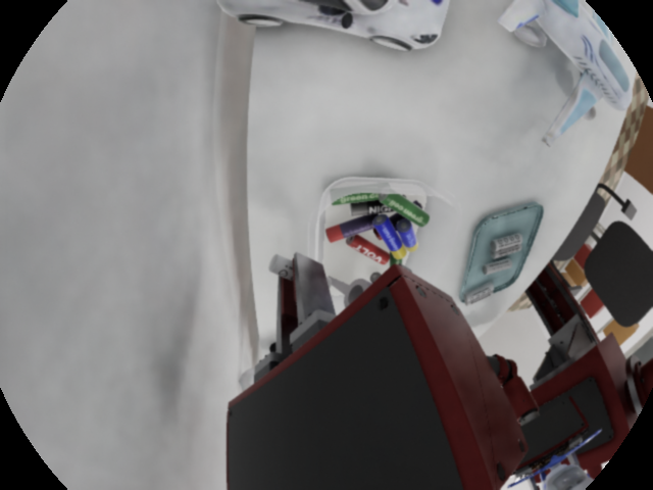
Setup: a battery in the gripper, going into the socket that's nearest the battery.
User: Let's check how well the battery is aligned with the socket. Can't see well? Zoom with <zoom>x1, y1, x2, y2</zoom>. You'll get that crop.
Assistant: <zoom>240, 230, 380, 370</zoom>
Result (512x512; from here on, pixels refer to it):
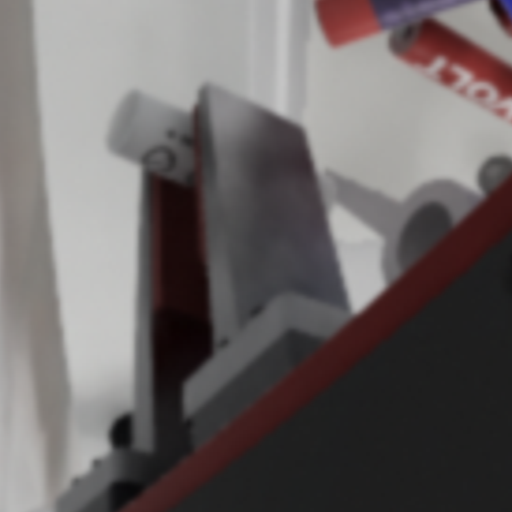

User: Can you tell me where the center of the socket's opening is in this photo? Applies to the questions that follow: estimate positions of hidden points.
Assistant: [423, 240]

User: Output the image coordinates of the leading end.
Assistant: [323, 207]

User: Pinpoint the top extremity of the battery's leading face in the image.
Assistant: [334, 180]

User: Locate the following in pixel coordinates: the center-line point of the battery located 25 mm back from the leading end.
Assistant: [227, 166]

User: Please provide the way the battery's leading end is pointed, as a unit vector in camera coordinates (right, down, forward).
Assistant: [0.79, 0.41, 0.45]

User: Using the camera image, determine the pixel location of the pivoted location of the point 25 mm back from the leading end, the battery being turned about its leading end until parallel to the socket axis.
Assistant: [227, 167]

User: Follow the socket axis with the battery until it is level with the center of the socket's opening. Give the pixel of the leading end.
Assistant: [435, 251]

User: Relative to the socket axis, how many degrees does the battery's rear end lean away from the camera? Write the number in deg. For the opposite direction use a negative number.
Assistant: 0

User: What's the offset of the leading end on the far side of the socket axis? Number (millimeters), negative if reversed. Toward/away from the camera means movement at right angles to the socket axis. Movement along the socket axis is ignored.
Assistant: -5.8
